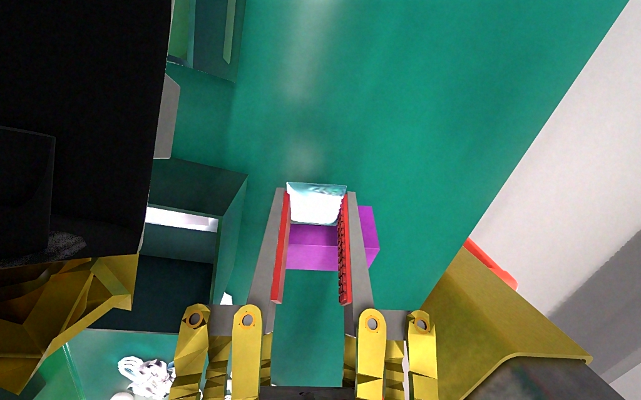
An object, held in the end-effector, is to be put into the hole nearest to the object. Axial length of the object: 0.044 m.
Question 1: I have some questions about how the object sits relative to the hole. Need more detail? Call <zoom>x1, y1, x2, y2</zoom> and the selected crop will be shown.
<zoom>270, 150, 370, 250</zoom>
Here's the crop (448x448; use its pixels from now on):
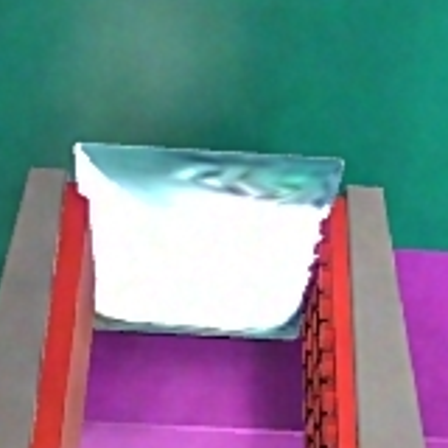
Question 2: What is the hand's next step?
Tilt the object's back end 6° away from the camera, pivoting on its leading end. Shift the object 4 mm away from the camera. Then push it straight in.
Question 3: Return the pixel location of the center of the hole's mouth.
(196, 318)
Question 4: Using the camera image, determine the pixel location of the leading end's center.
(195, 332)
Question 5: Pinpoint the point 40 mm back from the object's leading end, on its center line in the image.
(209, 173)
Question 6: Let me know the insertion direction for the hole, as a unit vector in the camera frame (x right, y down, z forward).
[-0.07, 0.66, 0.75]
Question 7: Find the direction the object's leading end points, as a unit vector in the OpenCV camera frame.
[-0.07, 0.58, 0.81]
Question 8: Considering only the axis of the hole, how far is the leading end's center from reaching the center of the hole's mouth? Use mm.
2 mm
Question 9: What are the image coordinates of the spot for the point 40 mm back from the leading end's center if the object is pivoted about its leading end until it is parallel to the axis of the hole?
(209, 149)
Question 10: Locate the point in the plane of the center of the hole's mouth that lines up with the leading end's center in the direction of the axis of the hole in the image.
(195, 338)
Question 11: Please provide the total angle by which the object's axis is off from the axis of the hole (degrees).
6°
